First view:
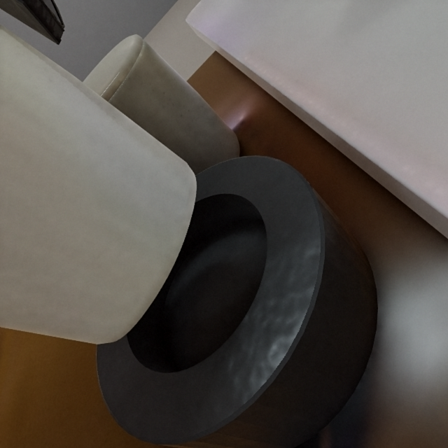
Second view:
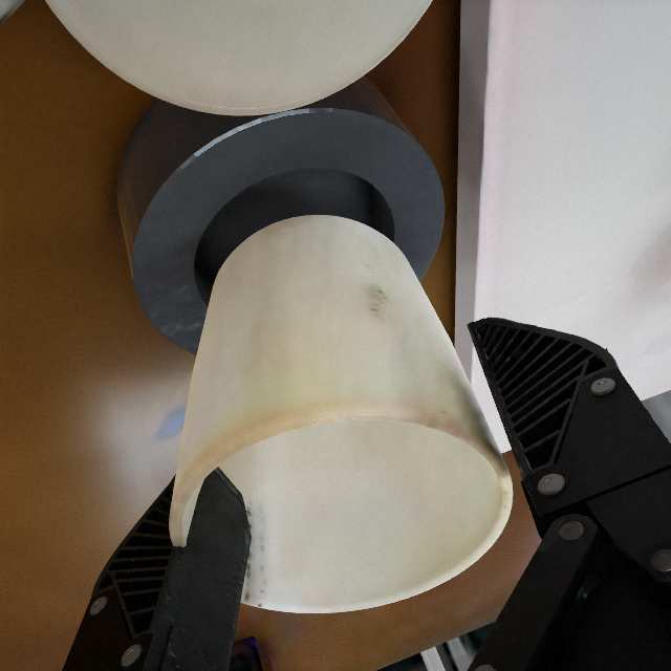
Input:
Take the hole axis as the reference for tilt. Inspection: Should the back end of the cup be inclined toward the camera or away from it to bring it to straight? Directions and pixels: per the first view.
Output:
The back end should be inclined 13° toward the camera.
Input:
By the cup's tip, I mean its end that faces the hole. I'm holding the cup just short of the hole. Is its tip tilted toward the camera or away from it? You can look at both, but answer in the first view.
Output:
Toward the camera.
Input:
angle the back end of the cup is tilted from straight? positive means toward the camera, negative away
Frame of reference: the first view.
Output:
-13°
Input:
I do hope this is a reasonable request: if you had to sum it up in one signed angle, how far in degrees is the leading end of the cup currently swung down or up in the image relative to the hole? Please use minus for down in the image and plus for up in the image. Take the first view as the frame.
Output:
+6°
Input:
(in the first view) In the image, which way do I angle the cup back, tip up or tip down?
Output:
Tip down
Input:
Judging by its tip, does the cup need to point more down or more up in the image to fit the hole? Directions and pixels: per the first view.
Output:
down
